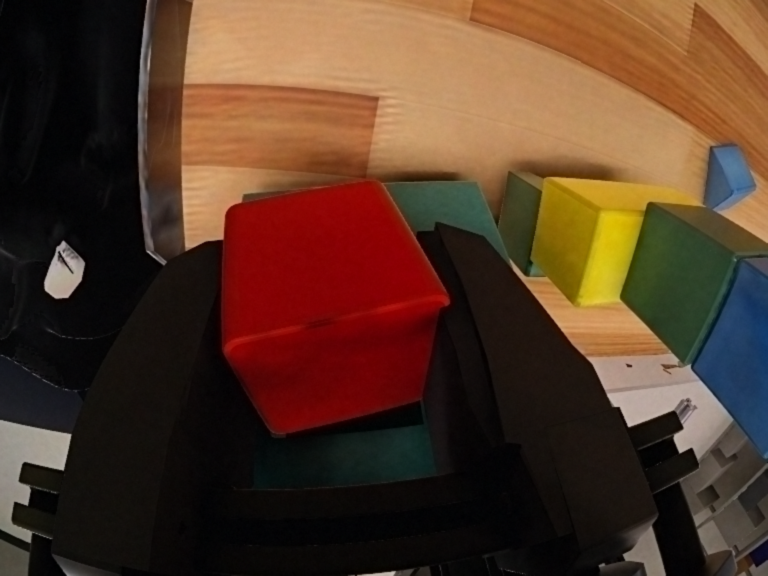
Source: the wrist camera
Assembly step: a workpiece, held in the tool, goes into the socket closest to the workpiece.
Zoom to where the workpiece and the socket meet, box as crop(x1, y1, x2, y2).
crop(160, 200, 490, 530)
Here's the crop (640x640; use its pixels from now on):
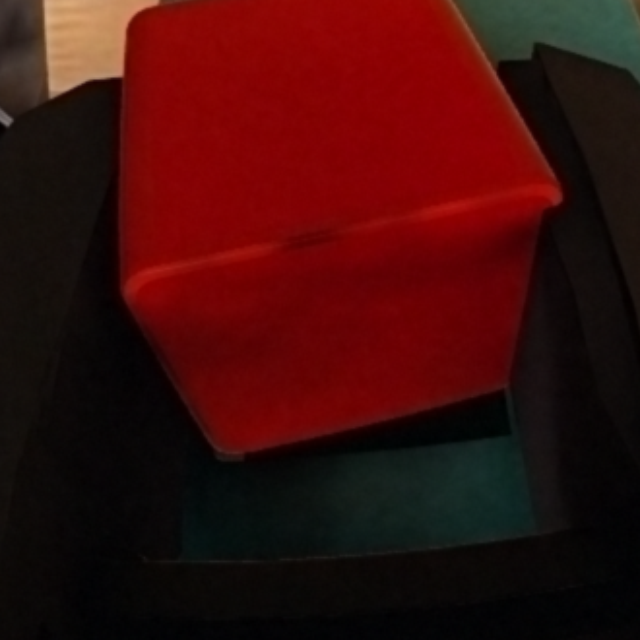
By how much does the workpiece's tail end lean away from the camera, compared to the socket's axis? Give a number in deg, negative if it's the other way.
12
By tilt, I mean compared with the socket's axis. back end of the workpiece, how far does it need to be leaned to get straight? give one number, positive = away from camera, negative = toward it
-12°
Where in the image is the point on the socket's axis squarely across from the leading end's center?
(361, 277)
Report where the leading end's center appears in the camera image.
(337, 298)
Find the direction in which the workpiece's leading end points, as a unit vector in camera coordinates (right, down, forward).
[-0.02, 0.70, 0.72]
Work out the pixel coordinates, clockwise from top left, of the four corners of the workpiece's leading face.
(191, 219), (427, 169), (519, 387), (222, 460)
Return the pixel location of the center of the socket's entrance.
(363, 296)
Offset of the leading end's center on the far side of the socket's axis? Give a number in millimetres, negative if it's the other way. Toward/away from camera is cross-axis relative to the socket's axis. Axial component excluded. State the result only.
-2.0
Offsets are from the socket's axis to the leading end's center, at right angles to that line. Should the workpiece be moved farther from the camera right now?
Yes
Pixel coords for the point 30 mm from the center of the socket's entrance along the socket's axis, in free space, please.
(350, 141)
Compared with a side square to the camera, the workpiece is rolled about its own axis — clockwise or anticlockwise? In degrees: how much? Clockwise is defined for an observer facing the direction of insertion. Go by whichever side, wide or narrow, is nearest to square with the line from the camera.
anticlockwise, 5 degrees
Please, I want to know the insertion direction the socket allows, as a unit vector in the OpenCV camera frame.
[-0.05, 0.54, 0.84]
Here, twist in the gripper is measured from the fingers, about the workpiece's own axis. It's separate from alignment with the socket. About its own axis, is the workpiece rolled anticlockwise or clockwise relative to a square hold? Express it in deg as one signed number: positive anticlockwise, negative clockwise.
10
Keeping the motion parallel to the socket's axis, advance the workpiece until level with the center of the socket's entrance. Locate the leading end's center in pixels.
(340, 316)
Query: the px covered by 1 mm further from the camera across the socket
8.3
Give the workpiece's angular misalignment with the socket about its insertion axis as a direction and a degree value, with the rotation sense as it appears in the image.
anticlockwise 9 deg
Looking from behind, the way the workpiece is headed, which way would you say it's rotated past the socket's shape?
Counterclockwise.
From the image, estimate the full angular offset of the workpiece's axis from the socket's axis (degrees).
12 degrees
